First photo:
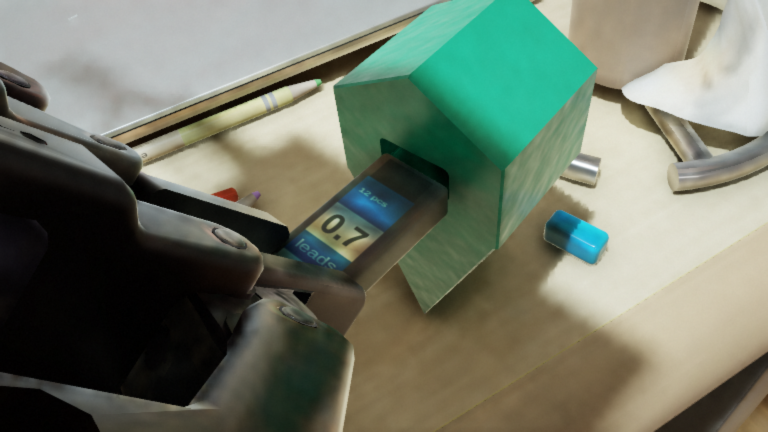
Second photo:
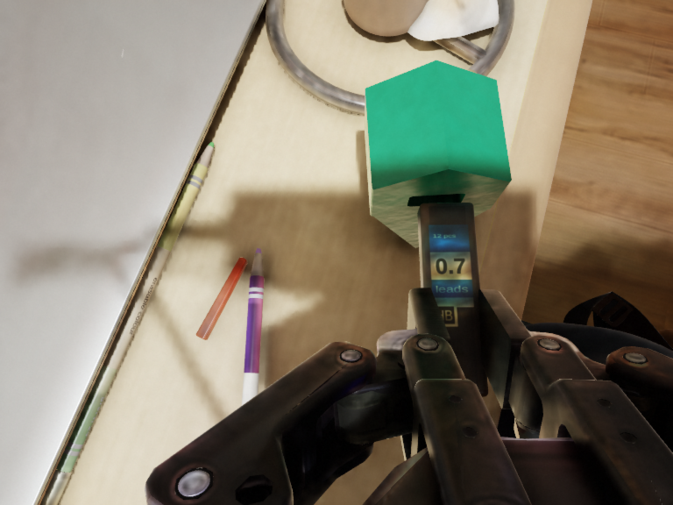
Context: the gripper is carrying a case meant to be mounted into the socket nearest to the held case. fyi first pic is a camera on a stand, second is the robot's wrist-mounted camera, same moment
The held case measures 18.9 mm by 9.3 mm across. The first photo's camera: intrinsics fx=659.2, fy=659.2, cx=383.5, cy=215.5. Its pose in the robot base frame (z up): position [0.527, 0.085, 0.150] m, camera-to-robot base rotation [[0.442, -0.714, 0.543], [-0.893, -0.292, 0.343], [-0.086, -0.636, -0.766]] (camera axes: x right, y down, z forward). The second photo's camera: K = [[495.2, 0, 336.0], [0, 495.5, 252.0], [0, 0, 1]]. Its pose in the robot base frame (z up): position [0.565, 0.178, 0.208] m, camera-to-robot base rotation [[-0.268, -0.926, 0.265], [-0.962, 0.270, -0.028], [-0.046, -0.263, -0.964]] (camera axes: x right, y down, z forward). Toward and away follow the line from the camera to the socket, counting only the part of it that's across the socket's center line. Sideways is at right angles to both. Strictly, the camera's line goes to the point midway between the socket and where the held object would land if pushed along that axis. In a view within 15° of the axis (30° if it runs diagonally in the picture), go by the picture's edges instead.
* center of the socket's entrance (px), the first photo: (414, 169)
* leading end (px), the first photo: (417, 181)
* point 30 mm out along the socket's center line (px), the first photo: (326, 254)
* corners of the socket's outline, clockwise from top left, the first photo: (379, 136), (448, 171), (449, 202), (382, 166)
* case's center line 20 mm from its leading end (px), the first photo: (357, 235)
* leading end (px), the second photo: (444, 206)
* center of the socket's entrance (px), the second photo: (435, 200)
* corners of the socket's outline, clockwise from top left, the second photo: (409, 196), (466, 193), (460, 203), (406, 206)
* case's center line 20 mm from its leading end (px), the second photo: (448, 260)
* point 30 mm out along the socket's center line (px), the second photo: (444, 281)
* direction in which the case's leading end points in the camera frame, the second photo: [0.00, -0.96, 0.27]
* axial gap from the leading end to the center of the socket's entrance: 3 mm
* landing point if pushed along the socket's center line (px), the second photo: (443, 199)
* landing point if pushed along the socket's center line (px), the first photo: (424, 174)
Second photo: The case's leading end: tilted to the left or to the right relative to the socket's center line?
right
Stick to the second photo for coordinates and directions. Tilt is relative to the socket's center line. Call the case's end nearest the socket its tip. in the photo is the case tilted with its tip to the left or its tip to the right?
right
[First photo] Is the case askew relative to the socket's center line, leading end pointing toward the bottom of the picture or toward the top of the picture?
down
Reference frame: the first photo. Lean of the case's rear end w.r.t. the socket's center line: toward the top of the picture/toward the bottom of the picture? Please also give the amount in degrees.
3° up
